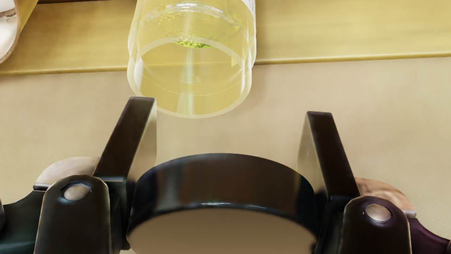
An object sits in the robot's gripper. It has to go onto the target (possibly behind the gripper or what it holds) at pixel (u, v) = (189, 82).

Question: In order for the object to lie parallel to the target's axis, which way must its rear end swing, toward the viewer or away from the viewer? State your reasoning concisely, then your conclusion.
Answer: Leading end at x=223, y=200
10 mm back along its center line: x=222, y=240
If it were straight, that would be at x=222, y=240
The difference has a component of 0.4 px toward the viewer
At about 1.53 px/mm, that's 0.4 / 1.53 = 0.3 mm
Its rear end leans asin(0.3 / 10) = 2° that way, so its leading end points away from the viewer
So: away

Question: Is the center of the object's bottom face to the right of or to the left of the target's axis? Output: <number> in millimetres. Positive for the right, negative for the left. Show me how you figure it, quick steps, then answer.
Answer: Leading end at x=223, y=200, target at x=189, y=82
Gap along the axis ≈ 41.2 mm
Pushed straight on, it lands at x=227, y=75
Its miss has a component of 36.9 px to the right
Scale that way ≈ 3.25 px/mm
Offset = 36.9 / 3.25 = 11.4 mm
So: 11.4

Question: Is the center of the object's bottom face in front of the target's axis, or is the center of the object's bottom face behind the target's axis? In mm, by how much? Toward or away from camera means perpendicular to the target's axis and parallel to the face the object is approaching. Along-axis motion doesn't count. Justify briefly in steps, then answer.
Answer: Leading end at x=223, y=200, target at x=189, y=82
Gap along the axis ≈ 41.2 mm
Pushed straight on, it lands at x=227, y=75
Its miss has a component of 8.9 px toward the viewer
Scale that way ≈ 2.16 px/mm
Offset = 8.9 / 2.16 = 4.1 mm
So: 4.1 mm in front

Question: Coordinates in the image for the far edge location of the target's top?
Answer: x=189, y=118

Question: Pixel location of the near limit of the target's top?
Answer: x=190, y=35

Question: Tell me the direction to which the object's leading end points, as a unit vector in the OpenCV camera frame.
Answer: [0.02, -0.80, 0.61]

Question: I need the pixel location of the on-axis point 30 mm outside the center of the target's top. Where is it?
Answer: x=181, y=166
